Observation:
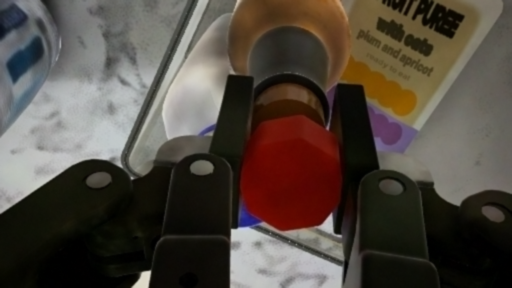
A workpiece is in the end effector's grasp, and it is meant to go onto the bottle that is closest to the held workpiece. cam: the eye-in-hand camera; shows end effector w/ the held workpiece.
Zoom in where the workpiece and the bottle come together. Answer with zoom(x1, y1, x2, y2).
zoom(180, 60, 350, 230)
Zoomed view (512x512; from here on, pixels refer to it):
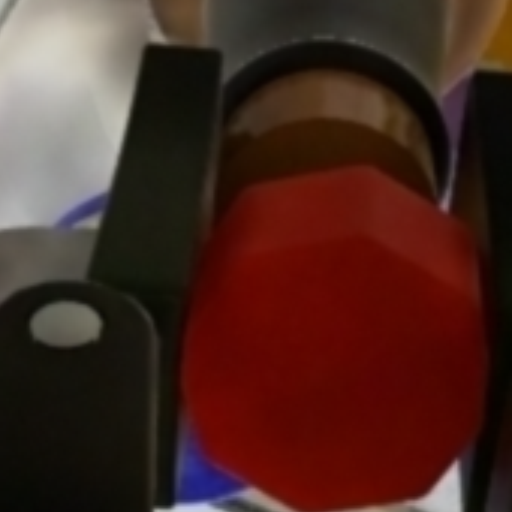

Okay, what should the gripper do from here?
Tilt the workpiece's rear end 4° farther from the camera, pivoting on its leading end. Shift the workpiece 0.08 cm left and 0.06 cm closer to the camera. Then slide it straight on.

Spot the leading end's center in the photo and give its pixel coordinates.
(336, 305)

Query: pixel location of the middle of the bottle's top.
(323, 222)

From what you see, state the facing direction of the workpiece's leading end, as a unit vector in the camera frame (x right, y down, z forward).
[0.07, -0.41, 0.91]

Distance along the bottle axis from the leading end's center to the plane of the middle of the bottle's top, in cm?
1.33 cm

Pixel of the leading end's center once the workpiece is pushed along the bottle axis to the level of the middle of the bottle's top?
(333, 228)

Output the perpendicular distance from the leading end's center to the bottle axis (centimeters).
0.11
